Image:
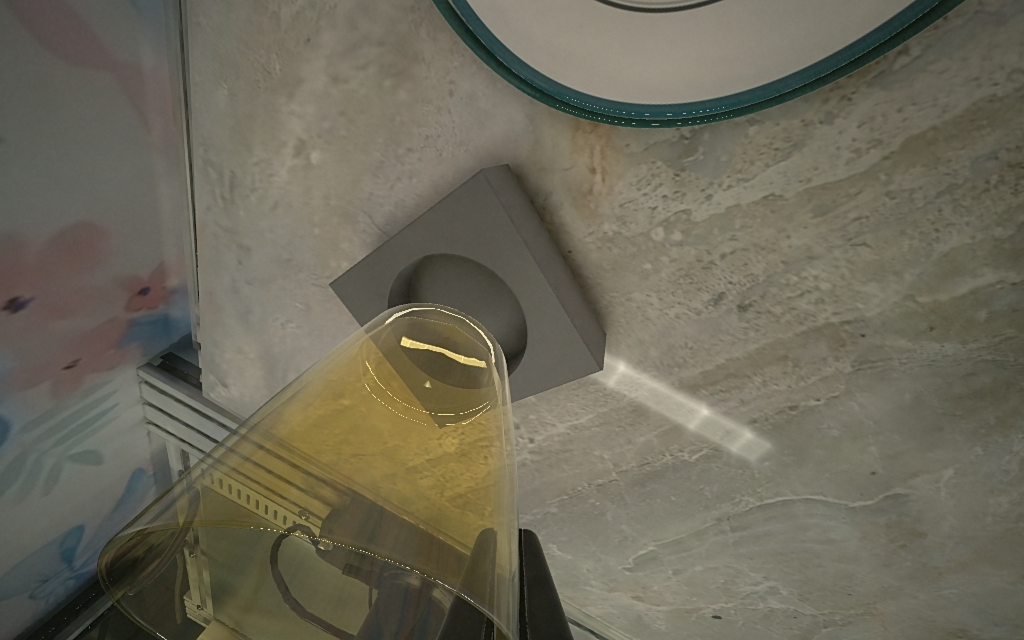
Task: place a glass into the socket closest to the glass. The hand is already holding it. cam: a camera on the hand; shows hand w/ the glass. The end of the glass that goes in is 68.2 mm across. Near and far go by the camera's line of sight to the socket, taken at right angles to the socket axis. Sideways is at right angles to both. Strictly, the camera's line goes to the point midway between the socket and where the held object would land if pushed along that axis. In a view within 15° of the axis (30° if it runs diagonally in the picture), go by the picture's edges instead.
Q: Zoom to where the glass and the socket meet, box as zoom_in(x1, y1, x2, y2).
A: zoom_in(100, 10, 730, 640)
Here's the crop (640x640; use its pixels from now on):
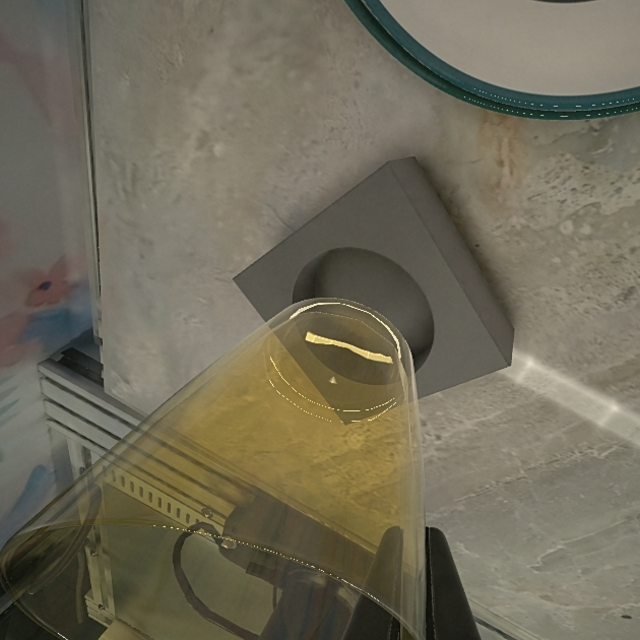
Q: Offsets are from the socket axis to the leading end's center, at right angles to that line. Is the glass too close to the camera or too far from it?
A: Too far
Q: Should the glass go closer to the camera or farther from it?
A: Closer
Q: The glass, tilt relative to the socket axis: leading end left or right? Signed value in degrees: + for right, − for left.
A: -11.4
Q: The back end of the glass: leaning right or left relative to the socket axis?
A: Right
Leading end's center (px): x=339, y=361
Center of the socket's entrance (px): x=360, y=321
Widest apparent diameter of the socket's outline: 154 px
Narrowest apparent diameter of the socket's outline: 124 px
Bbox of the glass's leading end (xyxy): [266, 295, 413, 414]
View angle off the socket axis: 36.6 degrees
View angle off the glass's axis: 41.3 degrees
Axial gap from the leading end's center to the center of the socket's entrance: 21.8 mm
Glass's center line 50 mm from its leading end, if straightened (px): x=262, y=451
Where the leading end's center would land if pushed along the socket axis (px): x=361, y=336
